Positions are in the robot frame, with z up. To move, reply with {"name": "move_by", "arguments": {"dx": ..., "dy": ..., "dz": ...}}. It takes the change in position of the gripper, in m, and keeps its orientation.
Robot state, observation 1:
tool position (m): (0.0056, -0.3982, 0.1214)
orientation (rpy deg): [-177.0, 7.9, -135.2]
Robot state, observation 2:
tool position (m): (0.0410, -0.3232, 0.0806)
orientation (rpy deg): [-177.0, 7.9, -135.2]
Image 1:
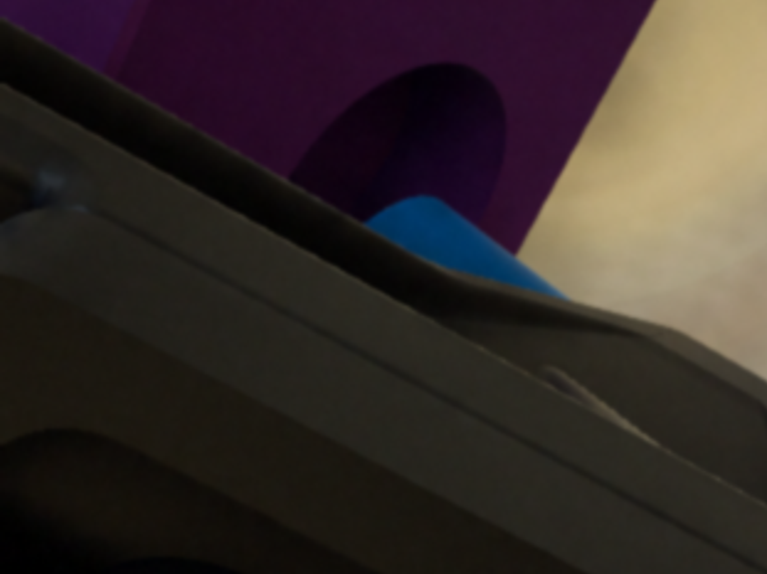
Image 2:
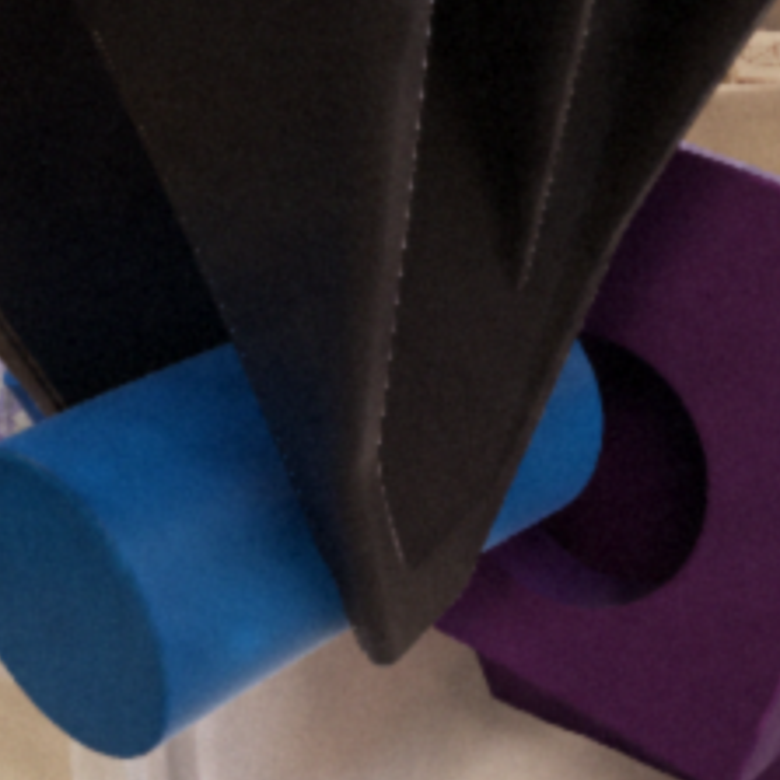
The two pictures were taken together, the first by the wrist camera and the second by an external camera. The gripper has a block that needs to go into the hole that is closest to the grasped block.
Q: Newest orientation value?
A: [-177.0, 7.9, -135.2]
